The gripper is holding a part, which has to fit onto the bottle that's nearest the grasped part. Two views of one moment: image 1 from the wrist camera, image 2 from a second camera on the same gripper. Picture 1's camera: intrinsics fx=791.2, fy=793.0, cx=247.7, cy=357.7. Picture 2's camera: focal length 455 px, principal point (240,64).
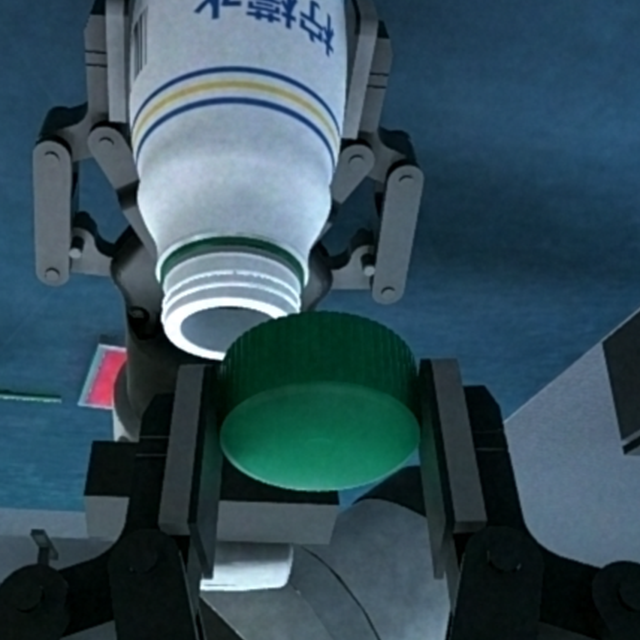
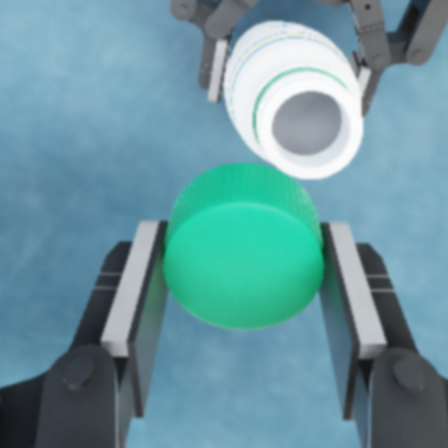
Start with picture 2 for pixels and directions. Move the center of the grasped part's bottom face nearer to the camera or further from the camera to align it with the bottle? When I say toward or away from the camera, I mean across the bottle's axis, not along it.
nearer

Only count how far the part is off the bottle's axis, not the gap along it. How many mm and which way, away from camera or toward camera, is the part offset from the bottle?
16.7 mm away from the camera.

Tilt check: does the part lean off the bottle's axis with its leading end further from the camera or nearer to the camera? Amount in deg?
nearer, 13 deg

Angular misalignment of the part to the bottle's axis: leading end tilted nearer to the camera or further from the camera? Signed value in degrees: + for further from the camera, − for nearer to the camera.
-13
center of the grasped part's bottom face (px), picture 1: (317,376)
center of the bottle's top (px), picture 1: (230,331)
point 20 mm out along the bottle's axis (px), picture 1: (228,404)
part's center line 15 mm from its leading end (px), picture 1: (318,435)
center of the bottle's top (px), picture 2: (310,130)
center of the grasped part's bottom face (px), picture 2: (243,226)
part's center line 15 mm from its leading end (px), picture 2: (243,266)
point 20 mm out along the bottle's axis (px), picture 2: (321,148)
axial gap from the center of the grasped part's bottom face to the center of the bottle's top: 23.3 mm
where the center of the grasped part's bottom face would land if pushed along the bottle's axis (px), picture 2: (244,193)
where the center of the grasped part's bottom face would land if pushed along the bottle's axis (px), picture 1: (314,282)

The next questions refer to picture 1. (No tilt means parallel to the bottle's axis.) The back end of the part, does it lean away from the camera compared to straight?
No
